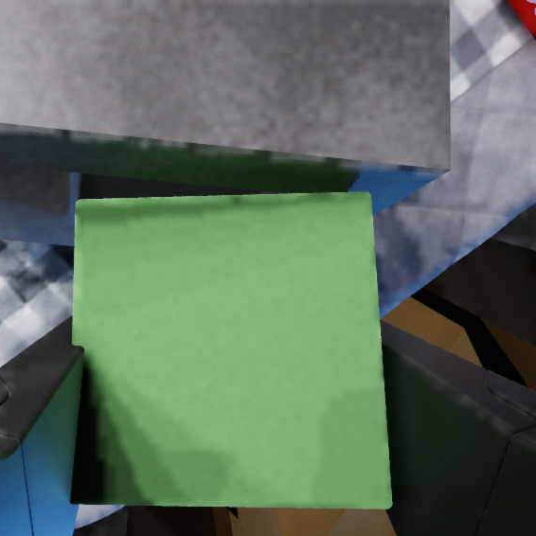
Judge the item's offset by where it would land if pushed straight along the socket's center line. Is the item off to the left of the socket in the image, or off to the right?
It's off to the right.

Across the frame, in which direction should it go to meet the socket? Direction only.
left

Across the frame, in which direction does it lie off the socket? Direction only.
right

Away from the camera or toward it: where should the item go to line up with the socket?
Away from it

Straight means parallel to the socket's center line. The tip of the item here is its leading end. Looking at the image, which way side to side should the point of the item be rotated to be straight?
Right

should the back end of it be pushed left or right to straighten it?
left

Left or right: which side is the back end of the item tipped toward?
Right
